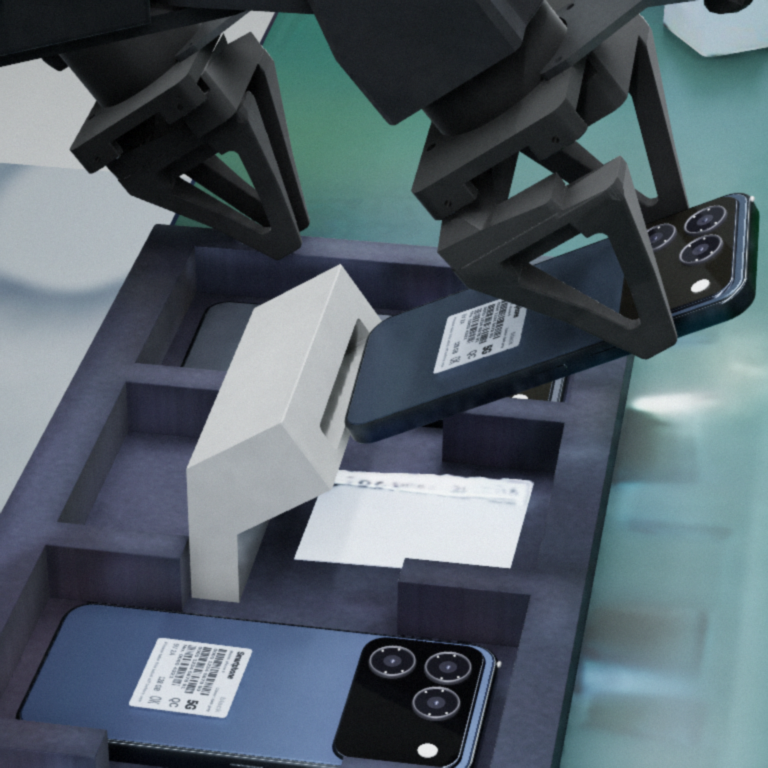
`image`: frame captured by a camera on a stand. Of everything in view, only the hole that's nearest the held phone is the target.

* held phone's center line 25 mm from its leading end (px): (417, 365)
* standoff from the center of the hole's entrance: 3 mm
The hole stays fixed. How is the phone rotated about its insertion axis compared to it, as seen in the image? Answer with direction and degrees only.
counterclockwise 2 degrees
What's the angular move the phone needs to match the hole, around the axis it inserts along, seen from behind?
2 degrees clockwise
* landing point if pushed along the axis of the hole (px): (352, 390)
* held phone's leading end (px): (358, 386)
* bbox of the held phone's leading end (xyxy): [342, 334, 373, 440]
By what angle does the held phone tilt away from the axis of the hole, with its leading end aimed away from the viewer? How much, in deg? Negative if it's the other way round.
-4
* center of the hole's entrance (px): (347, 381)
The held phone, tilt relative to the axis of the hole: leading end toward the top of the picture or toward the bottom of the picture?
up
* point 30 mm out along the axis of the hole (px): (412, 349)
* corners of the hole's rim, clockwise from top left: (357, 316), (374, 339), (336, 451), (318, 427)
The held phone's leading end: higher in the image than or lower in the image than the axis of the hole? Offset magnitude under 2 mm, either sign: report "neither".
lower
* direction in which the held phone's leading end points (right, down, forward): [-0.88, 0.32, 0.35]
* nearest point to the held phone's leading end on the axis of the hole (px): (354, 378)
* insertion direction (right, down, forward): [-0.82, 0.40, 0.41]
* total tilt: 7°
